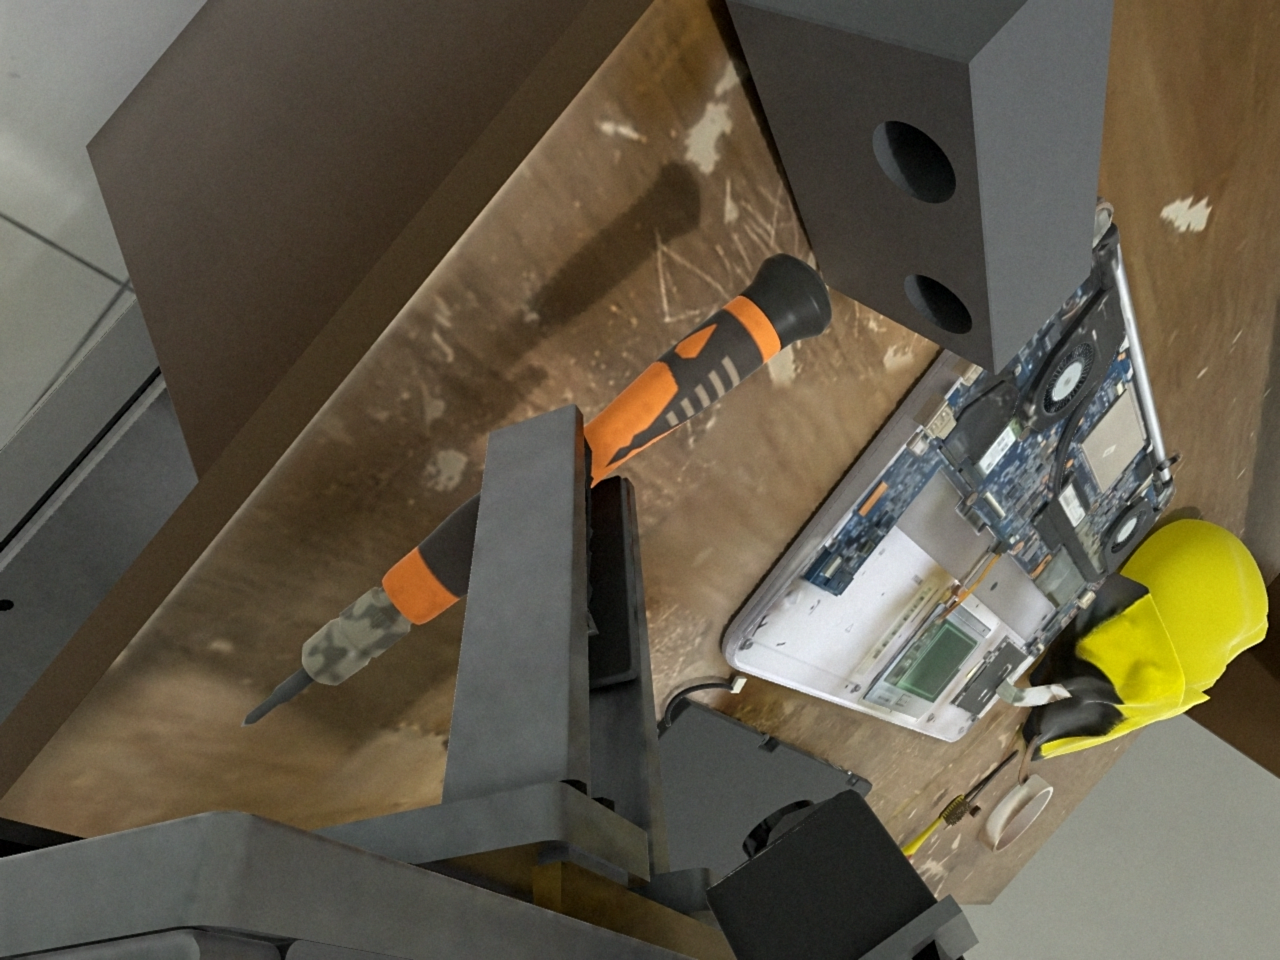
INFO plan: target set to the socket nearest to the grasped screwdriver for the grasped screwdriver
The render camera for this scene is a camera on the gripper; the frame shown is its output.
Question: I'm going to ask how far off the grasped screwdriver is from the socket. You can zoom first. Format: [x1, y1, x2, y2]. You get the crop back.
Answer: [490, 0, 1070, 580]
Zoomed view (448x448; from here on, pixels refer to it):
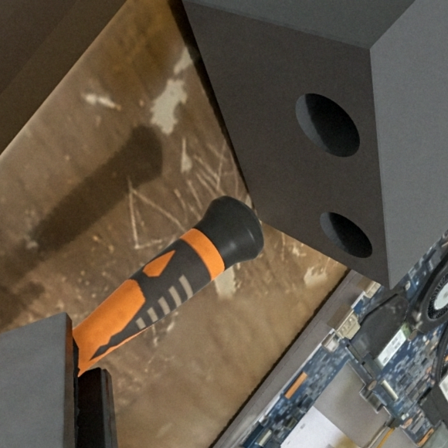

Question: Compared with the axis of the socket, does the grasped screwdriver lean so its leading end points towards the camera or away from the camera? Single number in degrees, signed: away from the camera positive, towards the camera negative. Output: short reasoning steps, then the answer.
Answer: If it were straight, the grasped screwdriver would be seen about 69° from end-on
It's seen about 68° from end-on
Its rear end leans 69 - 68 = 1° towards the camera, so its leading end points away from the camera
Answer: 1

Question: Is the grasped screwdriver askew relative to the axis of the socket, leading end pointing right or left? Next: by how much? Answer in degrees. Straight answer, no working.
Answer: right, 9°

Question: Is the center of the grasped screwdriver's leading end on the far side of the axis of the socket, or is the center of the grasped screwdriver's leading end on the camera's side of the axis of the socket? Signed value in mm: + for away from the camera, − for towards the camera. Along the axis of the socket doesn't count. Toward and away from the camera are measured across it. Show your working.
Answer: Leading end at (251, 215), socket at (326, 126)
Gap along the axis ≈ 30.2 mm
Pushed straight in, it lands at (323, 139)
Its miss has a component of 12.2 px away from the camera
Scale that way ≈ 1.98 px/mm
Offset = 12.2 / 1.98 = 6.2 mm
Answer: 6.2

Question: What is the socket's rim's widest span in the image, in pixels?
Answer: 79 px

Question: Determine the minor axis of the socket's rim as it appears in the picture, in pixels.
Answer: 45 px

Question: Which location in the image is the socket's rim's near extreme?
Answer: (343, 108)

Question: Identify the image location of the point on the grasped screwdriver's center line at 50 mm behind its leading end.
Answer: (113, 323)

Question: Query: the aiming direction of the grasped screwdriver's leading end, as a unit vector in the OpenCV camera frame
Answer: [0.79, -0.62, 0.06]
